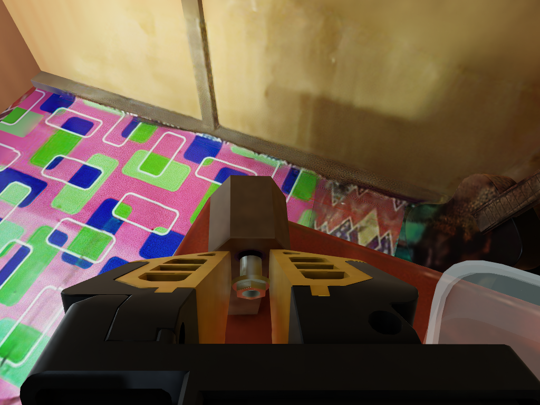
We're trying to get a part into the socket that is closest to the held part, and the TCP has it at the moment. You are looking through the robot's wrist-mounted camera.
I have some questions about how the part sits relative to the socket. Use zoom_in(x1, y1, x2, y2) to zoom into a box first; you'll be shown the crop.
zoom_in(190, 220, 290, 320)
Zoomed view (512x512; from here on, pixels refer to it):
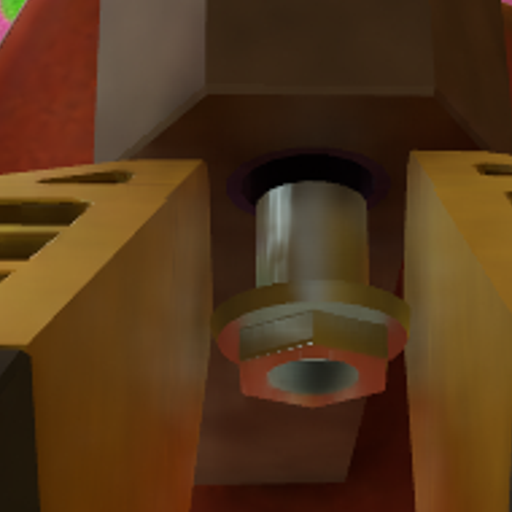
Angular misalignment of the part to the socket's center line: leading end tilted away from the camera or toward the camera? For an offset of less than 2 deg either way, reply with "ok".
ok
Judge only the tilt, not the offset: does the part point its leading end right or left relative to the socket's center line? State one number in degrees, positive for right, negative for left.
+1
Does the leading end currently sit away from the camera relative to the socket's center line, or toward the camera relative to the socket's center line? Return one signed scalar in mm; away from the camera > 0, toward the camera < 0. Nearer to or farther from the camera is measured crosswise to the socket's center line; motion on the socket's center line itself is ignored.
-2.7
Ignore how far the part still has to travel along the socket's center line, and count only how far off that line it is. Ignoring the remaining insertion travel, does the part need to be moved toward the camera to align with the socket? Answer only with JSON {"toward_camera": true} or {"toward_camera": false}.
{"toward_camera": false}
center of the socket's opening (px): (308, 186)
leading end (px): (311, 206)
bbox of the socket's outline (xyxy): [241, 154, 376, 217]
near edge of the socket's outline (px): (307, 153)
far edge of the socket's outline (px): (309, 217)
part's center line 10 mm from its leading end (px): (312, 337)
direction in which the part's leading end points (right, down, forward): [-0.04, -0.82, 0.57]
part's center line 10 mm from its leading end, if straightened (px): (315, 336)
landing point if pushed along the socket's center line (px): (310, 169)
